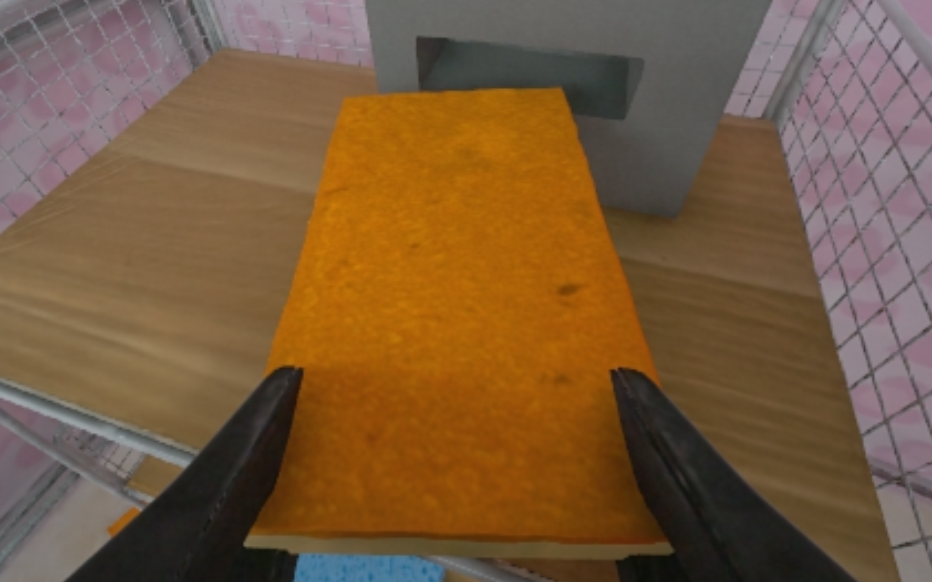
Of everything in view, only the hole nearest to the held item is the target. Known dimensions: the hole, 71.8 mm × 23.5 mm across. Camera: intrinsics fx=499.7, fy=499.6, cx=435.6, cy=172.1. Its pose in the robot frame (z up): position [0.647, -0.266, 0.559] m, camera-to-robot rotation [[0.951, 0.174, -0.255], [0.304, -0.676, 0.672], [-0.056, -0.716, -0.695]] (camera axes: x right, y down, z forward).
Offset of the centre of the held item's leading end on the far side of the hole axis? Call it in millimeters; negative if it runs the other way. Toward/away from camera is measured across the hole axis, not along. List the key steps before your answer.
Leading end at (452, 112), hole at (520, 77)
Gap along the axis ≈ 17.0 mm
Pushed straight in, it lands at (466, 82)
Its miss has a component of 25.4 px to the far side
Scale that way ≈ 2.49 px/mm
Offset = 25.4 / 2.49 = 10.2 mm
Answer: 10.2
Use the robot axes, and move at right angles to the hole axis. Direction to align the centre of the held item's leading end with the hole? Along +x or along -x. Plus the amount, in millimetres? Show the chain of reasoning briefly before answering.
Move right ≈ 16.2 mm, along [0.95, 0.00, -0.30]
Move to the far side ≈ -10.2 mm, along [-0.30, 0.00, -0.95]
x: 16.2 × 0.95 + -10.2 × -0.3 = 18.4 mm
Answer: +x, 18.4 mm
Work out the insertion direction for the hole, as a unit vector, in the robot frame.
[0.00, 1.00, 0.00]
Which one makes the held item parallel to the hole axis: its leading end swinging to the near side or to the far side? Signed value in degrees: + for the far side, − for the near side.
-8
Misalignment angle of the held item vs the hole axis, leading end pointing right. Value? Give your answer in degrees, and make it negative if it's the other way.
-15
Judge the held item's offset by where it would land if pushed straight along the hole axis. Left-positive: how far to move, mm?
-16.2 mm
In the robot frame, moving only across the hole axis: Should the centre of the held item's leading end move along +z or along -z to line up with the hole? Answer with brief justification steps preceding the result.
Move right ≈ 16.2 mm, along [0.95, 0.00, -0.30]
Move to the far side ≈ -10.2 mm, along [-0.30, 0.00, -0.95]
z: 16.2 × -0.3 + -10.2 × -0.95 = 4.8 mm
Answer: +z
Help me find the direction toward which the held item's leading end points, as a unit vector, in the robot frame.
[-0.29, 0.96, -0.05]
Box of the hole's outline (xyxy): [414, 32, 645, 122]
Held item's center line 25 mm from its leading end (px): (452, 163)
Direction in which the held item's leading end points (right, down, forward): [0.02, -0.66, 0.75]
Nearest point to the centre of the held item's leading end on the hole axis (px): (510, 108)
